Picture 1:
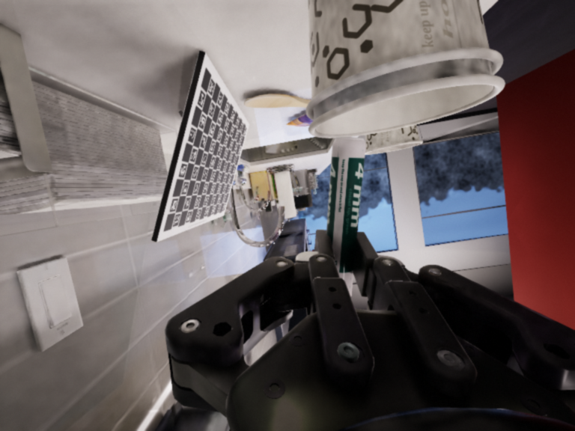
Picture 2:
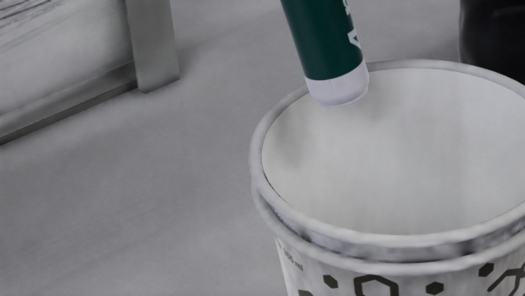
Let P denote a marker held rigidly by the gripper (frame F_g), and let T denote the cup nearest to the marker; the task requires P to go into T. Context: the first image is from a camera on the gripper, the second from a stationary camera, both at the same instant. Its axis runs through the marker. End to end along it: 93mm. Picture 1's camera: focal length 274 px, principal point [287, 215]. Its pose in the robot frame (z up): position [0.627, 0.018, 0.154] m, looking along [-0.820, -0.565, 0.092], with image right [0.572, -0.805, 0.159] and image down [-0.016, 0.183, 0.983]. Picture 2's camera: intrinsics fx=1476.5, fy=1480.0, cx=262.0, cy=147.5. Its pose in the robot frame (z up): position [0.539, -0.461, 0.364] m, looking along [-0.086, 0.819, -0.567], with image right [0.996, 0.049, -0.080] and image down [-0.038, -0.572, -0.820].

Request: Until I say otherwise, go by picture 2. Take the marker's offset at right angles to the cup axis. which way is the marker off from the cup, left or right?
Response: left
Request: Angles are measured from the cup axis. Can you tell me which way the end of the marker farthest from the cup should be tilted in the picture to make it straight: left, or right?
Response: Right
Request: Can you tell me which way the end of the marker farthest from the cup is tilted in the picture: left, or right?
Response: Left
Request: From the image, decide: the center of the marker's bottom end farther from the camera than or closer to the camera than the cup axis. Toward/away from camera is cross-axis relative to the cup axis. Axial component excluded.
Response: Farther
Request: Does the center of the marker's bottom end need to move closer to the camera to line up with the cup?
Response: Yes
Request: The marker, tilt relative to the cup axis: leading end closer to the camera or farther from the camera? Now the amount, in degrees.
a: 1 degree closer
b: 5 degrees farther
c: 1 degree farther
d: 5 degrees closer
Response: d
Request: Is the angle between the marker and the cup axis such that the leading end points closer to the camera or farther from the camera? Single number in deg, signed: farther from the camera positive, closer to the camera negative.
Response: -5
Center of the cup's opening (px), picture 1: [394, 117]
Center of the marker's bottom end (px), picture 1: [349, 138]
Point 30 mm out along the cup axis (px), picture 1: [401, 174]
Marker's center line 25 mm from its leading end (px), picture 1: [345, 184]
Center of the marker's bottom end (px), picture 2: [342, 94]
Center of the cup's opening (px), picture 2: [405, 142]
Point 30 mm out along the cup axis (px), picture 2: [402, 50]
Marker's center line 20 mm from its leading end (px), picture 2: [323, 34]
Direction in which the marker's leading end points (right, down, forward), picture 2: [0.29, 0.83, 0.47]
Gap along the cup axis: 6.0 mm
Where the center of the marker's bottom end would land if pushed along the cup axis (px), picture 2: [343, 112]
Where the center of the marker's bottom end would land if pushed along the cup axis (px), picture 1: [347, 126]
